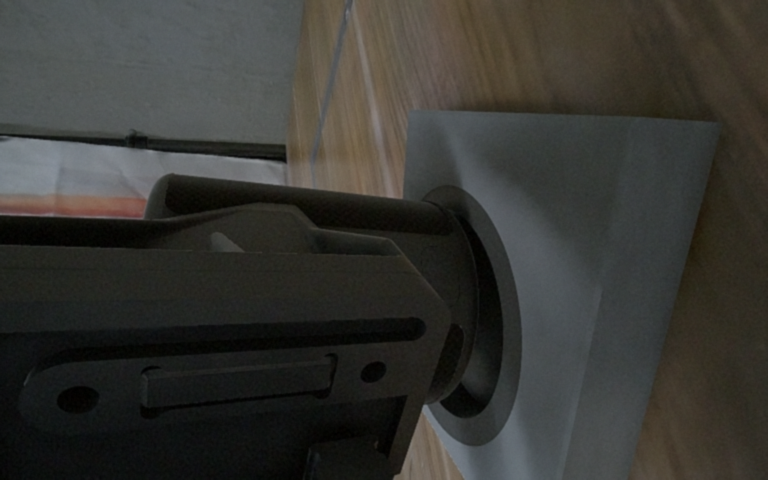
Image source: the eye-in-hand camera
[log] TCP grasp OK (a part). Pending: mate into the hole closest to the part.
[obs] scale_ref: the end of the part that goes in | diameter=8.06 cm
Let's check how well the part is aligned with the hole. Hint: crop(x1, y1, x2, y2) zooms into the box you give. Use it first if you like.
crop(200, 60, 620, 480)
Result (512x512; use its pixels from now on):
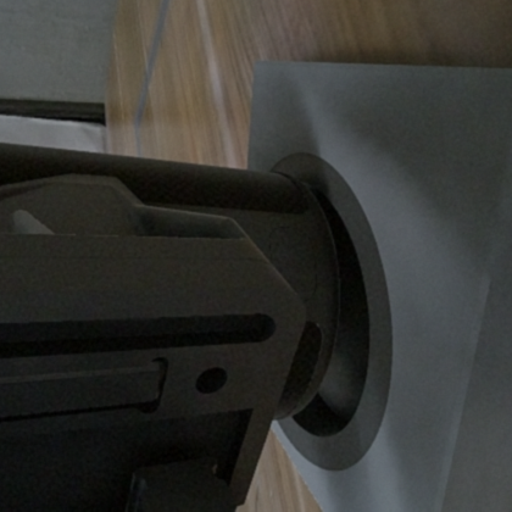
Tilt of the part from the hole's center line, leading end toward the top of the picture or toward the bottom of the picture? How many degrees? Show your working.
Leading end at (276,292)
10 mm back along its center line: (249,291)
If it were straight, that would be at (249,294)
The difference has a component of 2.8 px toward the top of the picture
At about 3.04 px/mm, that's 2.8 / 3.04 = 0.9 mm
Its tail end leans asin(0.9 / 10) = 5° that way, so its leading end points toward the bottom of the picture
Answer: Down, 5°
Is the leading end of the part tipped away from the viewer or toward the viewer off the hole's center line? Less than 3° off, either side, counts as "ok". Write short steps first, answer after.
If it were straight, the part would be seen about 66° from end-on
It's seen about 62° from end-on
Its tail end leans 66 - 62 = 4° toward the viewer, so its leading end points away from the viewer
Answer: Away
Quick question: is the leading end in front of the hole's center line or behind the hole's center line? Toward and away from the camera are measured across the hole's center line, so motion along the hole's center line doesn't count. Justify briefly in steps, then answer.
Leading end at (276,292), hole at (298,305)
Gap along the axis ≈ 4.8 mm
Pushed straight in, it lands at (289,291)
Its miss has a component of 7.1 px away from the viewer
Scale that way ≈ 1.29 px/mm
Offset = 7.1 / 1.29 = 5.5 mm
Answer: Behind
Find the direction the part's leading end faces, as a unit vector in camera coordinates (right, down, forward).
[0.93, 0.07, 0.37]
